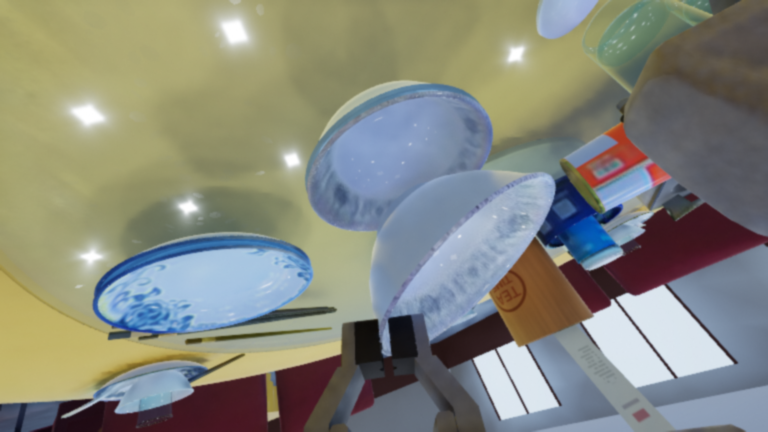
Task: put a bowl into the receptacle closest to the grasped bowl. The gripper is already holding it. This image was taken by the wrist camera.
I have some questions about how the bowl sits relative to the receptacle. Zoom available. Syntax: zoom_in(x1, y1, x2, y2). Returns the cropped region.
zoom_in(280, 0, 670, 390)
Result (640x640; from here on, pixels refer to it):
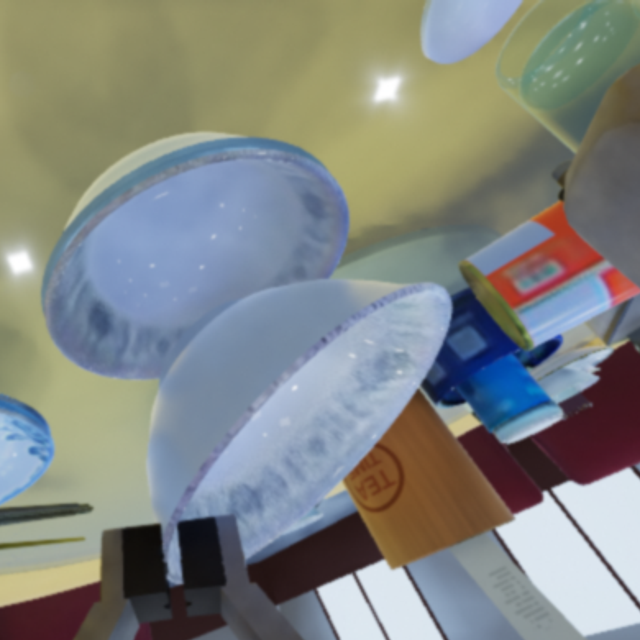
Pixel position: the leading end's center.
(215, 358)
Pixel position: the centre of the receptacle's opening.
(204, 293)
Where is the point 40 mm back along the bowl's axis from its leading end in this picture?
(298, 434)
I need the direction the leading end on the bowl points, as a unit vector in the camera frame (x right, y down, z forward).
[-0.58, -0.59, 0.56]
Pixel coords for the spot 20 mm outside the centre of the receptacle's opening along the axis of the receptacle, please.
(225, 335)
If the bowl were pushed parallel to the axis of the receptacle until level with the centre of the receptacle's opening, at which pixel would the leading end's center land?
(192, 309)
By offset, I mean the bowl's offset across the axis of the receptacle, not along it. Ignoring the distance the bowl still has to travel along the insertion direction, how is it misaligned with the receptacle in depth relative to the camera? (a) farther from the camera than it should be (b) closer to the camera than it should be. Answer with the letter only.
a
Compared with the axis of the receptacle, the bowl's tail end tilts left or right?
right
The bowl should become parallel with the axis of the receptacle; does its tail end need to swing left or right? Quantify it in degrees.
left, 19°
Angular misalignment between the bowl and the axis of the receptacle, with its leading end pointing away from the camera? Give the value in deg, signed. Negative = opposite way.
+4
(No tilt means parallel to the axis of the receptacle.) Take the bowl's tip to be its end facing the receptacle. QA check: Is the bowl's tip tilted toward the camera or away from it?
The tip is tilted 4° away from the camera.
